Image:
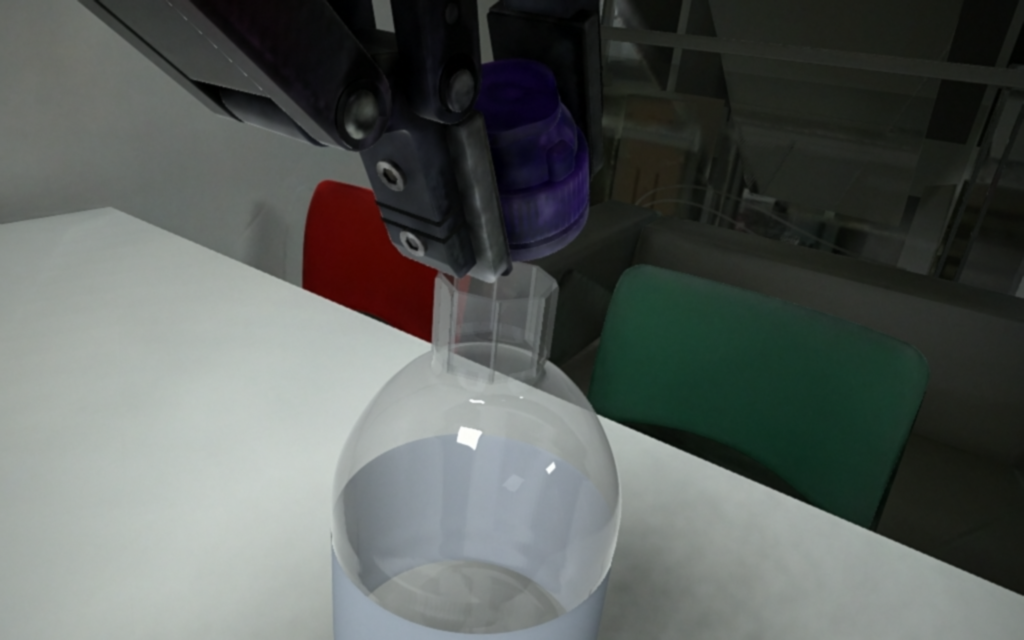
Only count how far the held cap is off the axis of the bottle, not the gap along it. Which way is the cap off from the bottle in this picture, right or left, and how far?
Right, 1.9 mm
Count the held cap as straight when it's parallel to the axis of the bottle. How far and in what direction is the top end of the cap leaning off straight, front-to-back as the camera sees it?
26.4° toward the camera
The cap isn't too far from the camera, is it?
Yes, it is.
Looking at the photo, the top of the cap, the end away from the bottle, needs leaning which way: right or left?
right
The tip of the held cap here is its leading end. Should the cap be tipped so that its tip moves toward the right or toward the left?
Its tip should move toward the left.
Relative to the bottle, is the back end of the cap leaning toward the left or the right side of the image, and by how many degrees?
Toward the left side, 8.2 degrees
